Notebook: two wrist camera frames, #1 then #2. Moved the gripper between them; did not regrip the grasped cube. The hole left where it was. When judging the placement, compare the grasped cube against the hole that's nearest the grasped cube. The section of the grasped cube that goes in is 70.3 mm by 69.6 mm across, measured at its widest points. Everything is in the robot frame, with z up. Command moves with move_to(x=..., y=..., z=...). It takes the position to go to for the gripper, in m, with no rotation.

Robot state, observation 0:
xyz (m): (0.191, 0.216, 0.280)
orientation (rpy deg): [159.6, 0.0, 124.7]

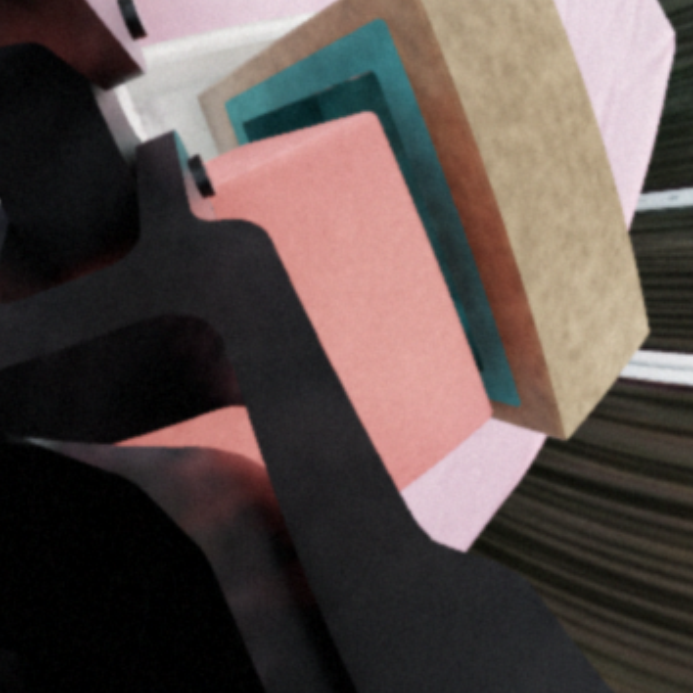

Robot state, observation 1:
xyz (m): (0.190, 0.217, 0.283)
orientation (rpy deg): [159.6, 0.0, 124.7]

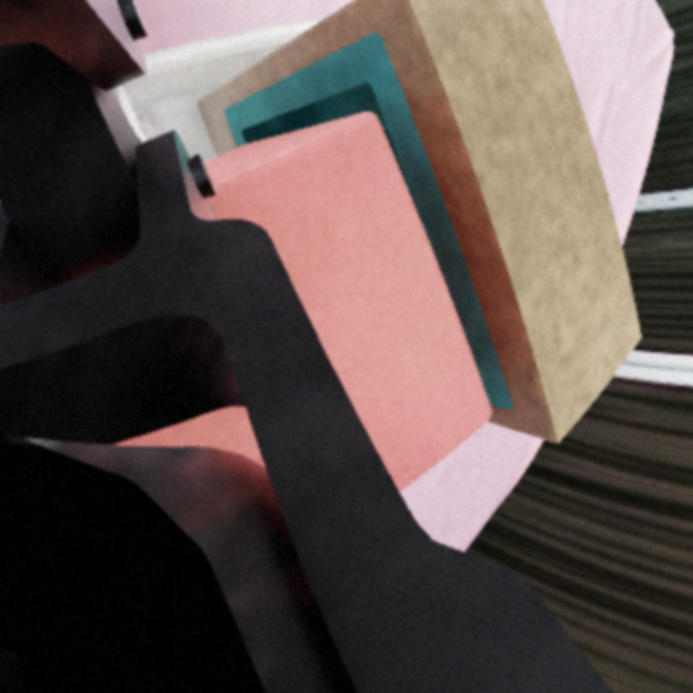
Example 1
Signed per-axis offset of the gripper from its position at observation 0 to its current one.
(-0.001, 0.001, 0.003)
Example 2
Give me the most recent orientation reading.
[159.6, 0.0, 124.7]
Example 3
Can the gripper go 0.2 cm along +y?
move_to(x=0.190, y=0.219, z=0.283)
